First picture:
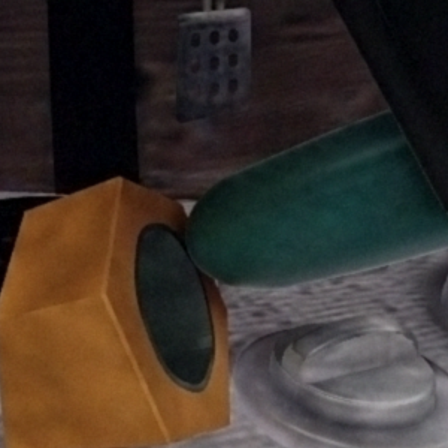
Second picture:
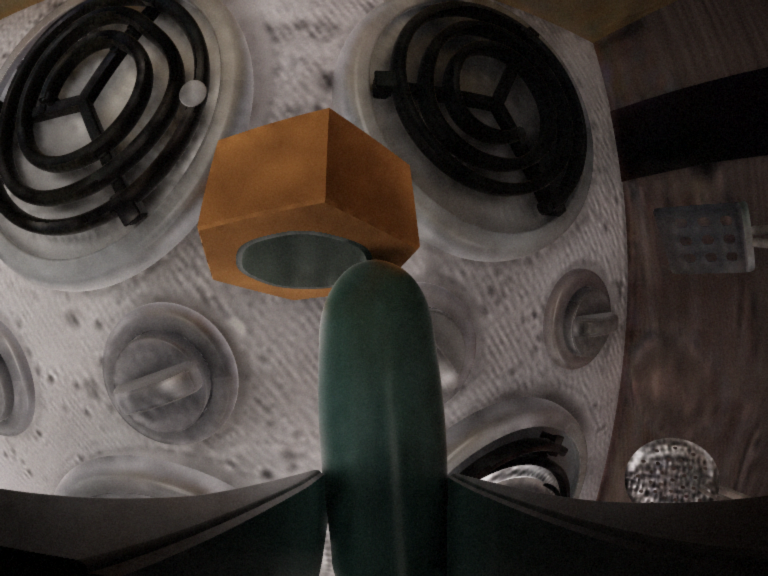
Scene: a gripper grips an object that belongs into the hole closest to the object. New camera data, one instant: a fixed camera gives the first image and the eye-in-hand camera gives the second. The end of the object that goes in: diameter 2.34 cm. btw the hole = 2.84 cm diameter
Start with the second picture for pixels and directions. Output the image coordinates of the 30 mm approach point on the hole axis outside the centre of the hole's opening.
[304, 403]
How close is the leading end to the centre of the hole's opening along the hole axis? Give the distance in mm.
1 mm
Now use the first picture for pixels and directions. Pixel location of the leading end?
[191, 250]
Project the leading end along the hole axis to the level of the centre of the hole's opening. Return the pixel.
[187, 251]
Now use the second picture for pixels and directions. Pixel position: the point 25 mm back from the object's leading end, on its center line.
[379, 378]
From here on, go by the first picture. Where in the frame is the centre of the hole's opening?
[177, 303]
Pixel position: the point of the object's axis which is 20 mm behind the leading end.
[290, 217]
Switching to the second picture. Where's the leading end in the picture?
[372, 264]
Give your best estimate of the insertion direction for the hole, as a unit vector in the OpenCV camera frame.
[-0.06, -0.94, 0.34]
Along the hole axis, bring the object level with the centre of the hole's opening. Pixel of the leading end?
[372, 261]
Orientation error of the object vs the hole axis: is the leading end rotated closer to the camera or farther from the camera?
Farther
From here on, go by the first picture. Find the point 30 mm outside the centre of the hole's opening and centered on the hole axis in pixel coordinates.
[357, 265]
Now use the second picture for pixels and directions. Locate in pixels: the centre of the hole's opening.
[304, 265]
